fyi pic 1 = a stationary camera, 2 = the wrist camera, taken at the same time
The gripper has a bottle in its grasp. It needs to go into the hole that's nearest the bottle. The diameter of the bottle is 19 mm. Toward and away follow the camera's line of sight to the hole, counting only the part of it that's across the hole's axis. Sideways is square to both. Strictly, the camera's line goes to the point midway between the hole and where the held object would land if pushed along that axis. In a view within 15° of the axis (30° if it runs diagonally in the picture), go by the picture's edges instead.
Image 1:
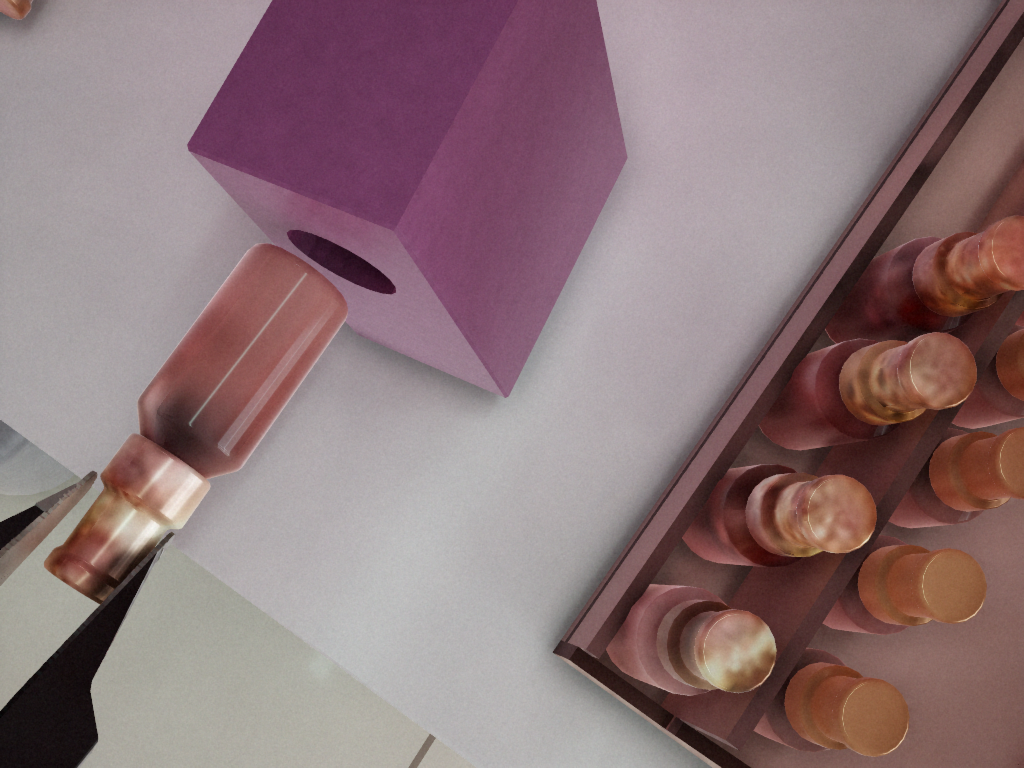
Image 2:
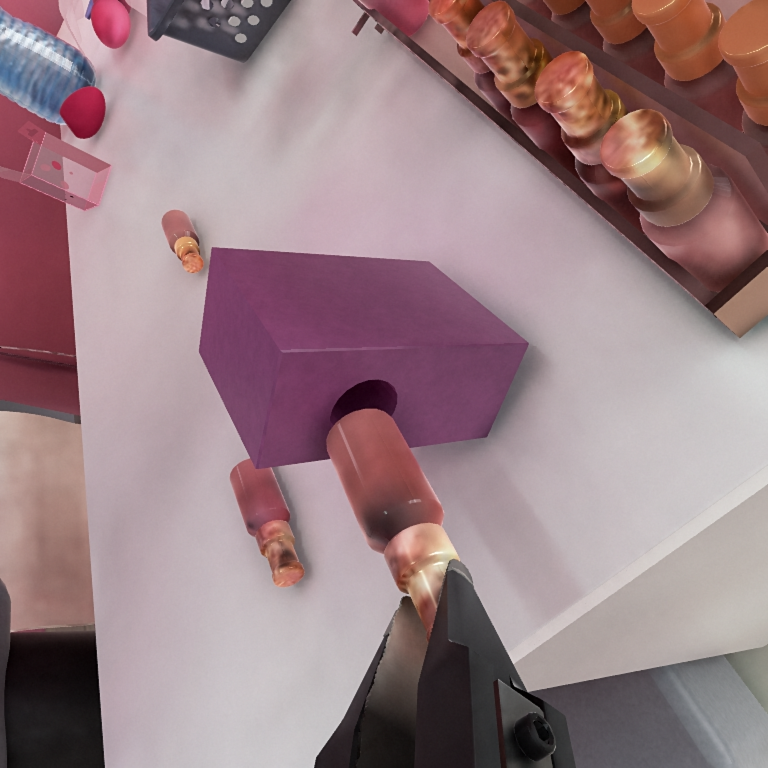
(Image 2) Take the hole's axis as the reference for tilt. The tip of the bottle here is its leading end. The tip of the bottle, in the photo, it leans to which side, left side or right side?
right

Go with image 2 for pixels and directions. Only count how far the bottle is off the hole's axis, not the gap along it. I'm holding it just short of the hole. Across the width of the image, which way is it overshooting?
To the left.

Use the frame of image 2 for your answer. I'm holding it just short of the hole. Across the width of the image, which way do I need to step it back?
To the right.

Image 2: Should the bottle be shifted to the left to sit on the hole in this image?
No
